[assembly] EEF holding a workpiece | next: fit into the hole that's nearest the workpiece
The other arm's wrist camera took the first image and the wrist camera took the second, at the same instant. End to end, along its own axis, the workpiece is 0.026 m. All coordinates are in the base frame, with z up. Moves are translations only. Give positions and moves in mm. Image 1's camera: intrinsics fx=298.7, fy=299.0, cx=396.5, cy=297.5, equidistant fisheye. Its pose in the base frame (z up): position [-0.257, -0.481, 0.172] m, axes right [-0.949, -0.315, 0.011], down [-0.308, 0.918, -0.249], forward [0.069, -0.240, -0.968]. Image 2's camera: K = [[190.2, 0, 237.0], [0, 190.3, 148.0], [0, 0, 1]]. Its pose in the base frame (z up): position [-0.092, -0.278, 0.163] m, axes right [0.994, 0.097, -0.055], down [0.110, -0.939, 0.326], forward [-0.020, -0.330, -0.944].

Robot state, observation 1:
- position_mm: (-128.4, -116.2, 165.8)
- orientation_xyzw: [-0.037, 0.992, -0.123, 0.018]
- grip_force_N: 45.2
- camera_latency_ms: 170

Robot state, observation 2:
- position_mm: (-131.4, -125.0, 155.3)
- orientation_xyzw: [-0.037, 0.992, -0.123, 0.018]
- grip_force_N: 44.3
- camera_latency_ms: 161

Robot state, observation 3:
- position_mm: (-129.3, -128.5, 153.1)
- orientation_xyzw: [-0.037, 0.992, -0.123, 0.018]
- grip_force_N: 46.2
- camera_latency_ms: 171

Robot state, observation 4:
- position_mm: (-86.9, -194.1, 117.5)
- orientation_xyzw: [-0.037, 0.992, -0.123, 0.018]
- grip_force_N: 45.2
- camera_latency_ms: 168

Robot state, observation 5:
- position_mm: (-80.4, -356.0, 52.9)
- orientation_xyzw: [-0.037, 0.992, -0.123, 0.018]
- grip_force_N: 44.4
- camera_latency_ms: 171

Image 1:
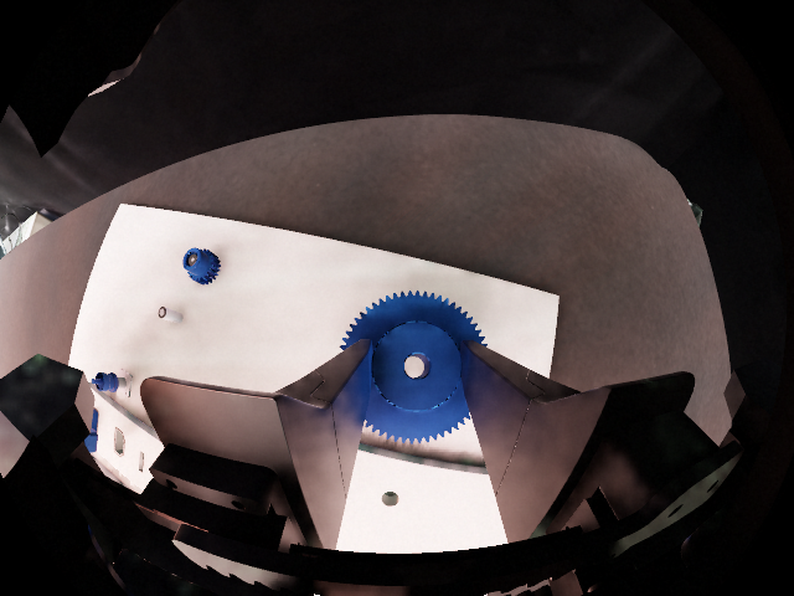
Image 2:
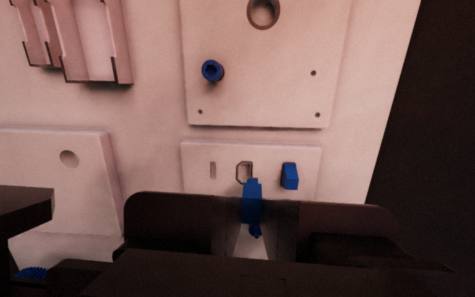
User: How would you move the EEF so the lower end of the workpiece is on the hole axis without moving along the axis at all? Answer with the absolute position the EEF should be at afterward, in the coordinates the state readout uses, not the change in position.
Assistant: (-86.8, -355.9, 52.9)
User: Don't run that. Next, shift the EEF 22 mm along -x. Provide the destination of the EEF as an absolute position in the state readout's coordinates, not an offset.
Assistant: (-102.4, -356.0, 52.9)
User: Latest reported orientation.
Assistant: [-0.037, 0.992, -0.123, 0.018]
